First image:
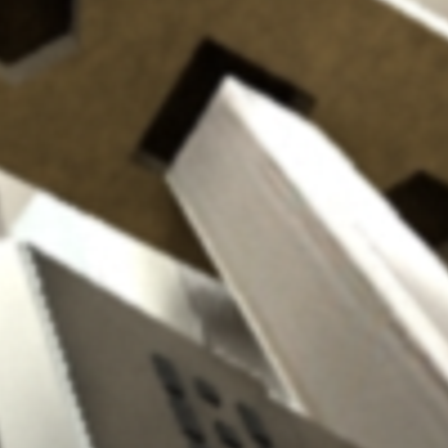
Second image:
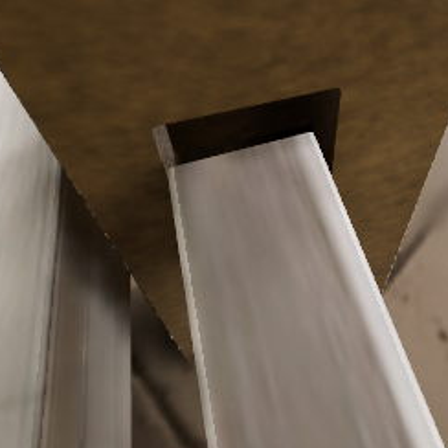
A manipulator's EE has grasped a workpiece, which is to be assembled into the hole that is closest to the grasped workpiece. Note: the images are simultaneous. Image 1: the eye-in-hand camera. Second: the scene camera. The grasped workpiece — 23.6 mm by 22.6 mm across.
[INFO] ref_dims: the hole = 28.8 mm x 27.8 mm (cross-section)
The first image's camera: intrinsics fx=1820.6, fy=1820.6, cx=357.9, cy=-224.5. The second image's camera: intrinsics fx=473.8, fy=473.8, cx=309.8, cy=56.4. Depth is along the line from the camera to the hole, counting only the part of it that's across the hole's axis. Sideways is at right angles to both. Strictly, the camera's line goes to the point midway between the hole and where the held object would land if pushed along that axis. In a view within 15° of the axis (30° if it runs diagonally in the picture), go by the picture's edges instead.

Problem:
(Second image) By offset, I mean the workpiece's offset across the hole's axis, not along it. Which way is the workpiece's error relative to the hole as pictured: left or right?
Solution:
Left

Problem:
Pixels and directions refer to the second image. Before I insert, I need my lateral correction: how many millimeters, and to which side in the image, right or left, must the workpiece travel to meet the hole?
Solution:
3 mm, right

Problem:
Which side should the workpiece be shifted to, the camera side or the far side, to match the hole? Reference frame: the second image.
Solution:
The camera side, 5 mm.

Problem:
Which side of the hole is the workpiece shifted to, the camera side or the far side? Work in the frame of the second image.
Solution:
The far side, 5 mm.

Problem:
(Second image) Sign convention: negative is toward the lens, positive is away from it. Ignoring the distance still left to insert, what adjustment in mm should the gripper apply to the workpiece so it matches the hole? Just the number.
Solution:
-5

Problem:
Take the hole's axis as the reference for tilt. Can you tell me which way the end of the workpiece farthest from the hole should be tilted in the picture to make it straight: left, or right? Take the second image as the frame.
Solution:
Left
